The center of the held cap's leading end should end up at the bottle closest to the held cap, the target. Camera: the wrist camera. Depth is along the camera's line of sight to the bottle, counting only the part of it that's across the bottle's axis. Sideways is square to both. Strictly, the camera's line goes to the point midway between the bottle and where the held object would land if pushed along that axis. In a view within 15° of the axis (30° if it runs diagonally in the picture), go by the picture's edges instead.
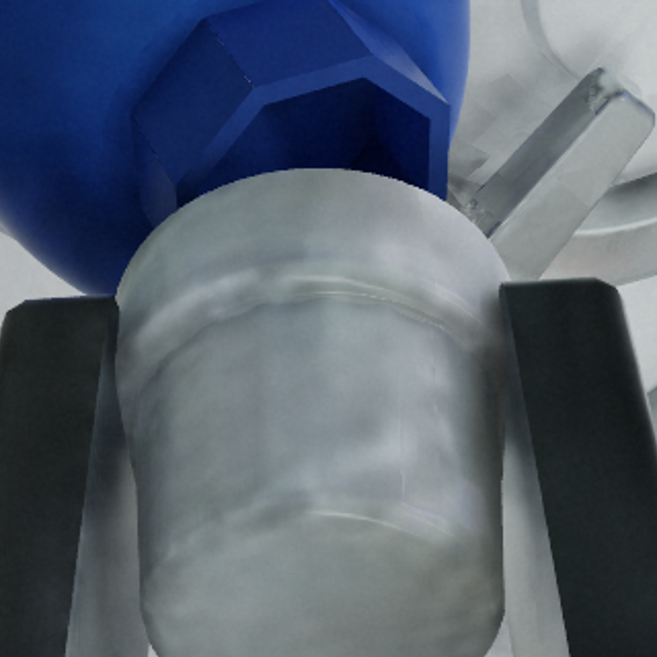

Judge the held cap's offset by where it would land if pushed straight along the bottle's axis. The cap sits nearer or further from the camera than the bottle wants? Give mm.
Further, 3.0 mm.
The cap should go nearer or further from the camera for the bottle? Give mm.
Nearer, 3.0 mm.
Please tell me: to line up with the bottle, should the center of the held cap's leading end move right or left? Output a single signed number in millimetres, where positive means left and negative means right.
-4.6
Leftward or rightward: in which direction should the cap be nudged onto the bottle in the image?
Rightward
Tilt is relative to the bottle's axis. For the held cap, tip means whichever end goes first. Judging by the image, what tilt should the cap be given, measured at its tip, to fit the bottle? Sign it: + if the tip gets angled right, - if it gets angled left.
-20.0°
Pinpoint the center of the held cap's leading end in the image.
(314, 324)
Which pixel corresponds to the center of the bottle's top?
(317, 194)
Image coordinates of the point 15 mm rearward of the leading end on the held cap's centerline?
(321, 506)
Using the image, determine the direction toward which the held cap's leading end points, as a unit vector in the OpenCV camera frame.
[-0.02, -0.73, 0.69]
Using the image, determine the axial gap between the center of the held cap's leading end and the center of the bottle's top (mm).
6.3
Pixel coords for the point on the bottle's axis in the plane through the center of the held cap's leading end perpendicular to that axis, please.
(358, 253)
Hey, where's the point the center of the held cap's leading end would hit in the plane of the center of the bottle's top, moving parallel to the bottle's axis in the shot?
(275, 263)
